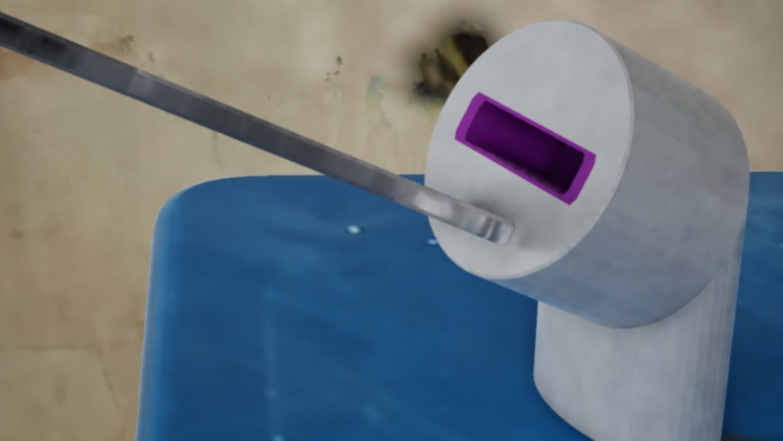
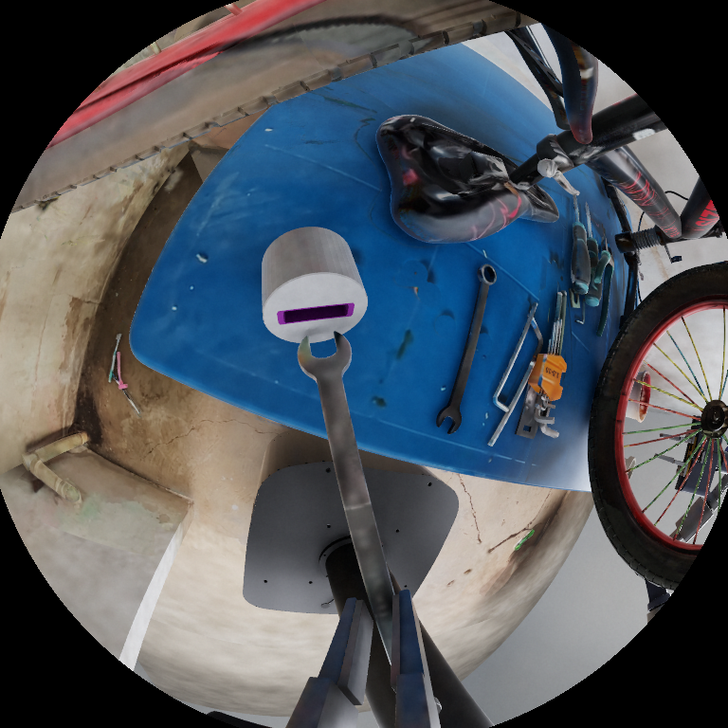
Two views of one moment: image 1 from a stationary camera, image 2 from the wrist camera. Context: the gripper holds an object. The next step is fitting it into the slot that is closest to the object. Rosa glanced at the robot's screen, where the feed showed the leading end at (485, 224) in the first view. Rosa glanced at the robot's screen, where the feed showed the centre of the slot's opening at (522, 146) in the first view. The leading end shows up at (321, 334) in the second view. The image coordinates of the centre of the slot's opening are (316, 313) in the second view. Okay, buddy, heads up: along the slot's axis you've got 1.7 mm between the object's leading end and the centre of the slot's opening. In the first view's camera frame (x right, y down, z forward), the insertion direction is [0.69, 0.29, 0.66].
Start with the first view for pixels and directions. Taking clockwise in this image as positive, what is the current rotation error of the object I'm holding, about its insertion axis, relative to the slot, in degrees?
-6°
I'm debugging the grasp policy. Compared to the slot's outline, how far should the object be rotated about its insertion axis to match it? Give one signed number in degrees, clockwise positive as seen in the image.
6°
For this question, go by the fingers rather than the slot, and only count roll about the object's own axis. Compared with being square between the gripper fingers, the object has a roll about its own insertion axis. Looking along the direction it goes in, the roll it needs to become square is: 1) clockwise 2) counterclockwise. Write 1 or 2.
2
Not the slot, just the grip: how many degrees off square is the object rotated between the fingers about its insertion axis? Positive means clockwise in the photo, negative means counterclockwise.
13°
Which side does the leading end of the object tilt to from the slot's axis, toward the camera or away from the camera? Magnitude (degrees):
1° toward
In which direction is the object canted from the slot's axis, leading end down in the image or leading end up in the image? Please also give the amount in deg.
1° up
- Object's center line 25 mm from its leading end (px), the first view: (392, 187)
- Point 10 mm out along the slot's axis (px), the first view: (488, 130)
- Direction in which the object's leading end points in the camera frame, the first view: [0.71, 0.27, 0.65]
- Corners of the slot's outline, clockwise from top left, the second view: (282, 311), (349, 304), (347, 315), (284, 323)
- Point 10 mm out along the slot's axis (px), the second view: (319, 329)
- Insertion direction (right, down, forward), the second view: [-0.25, -0.86, 0.44]
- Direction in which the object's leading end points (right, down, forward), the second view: [-0.23, -0.88, 0.43]
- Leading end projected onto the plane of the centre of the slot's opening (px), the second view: (320, 332)
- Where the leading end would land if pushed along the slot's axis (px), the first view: (491, 226)
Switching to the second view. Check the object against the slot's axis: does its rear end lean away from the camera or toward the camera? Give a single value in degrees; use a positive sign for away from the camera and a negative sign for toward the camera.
+1
